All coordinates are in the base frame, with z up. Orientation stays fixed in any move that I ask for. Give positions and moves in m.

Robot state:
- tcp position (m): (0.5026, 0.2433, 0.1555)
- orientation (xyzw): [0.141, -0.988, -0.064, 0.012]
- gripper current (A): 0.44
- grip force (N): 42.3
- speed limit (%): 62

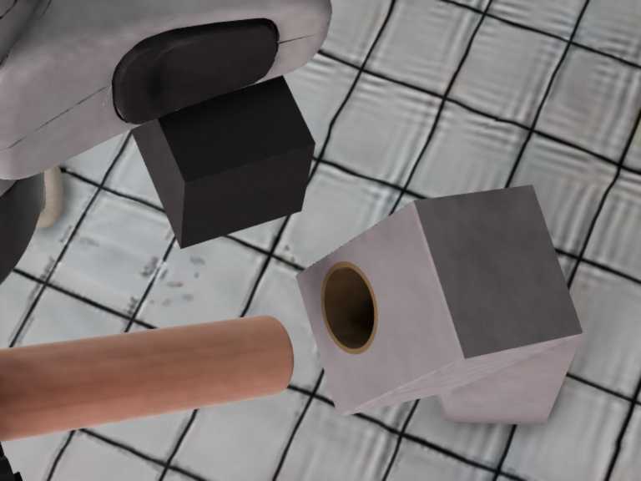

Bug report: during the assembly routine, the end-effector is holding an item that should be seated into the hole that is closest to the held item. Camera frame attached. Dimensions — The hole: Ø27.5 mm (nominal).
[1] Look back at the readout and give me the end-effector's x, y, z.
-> (0.5026, 0.2433, 0.1555)
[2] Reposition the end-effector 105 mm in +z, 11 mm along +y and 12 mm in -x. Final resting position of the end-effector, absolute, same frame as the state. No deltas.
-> (0.4906, 0.2543, 0.2605)
